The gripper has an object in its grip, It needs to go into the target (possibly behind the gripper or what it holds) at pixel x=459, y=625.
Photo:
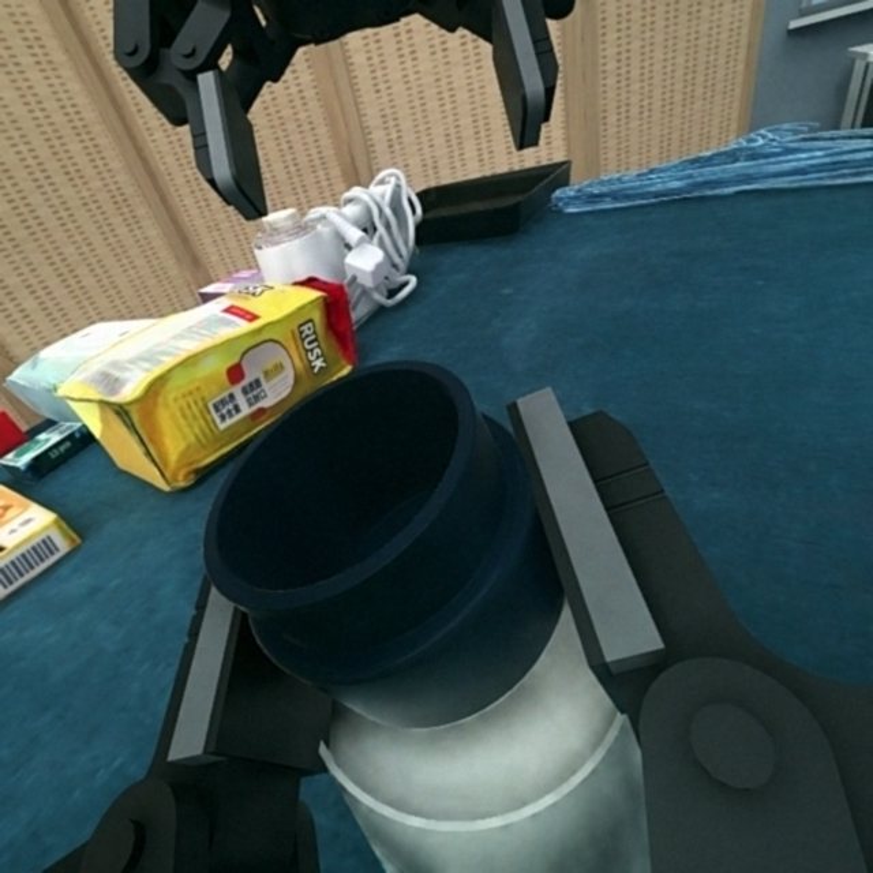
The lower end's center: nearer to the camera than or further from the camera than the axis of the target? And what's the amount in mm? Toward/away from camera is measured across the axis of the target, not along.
Further, 2.9 mm
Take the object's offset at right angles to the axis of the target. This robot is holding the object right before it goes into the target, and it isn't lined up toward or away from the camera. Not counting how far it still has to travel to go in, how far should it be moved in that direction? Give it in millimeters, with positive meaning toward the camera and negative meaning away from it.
+2.9 mm
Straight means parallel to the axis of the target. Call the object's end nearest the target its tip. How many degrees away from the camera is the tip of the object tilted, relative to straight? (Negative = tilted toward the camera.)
4.7°
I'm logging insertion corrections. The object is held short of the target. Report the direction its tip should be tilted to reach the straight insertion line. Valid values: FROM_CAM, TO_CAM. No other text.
TO_CAM
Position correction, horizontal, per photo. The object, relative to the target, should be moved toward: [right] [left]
Right
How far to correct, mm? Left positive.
-1.0 mm
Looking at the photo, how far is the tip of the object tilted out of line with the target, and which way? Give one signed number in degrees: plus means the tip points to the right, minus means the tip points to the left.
13.3°
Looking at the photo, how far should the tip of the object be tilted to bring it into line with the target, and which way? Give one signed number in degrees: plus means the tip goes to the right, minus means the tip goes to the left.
-13.3°
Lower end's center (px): (438, 583)
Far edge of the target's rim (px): (423, 521)
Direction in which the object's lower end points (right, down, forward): [0.41, 0.66, 0.63]
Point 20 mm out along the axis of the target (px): (432, 544)
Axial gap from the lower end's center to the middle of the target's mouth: 8.2 mm
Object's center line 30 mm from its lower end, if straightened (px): (386, 431)
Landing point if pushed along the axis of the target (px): (449, 613)
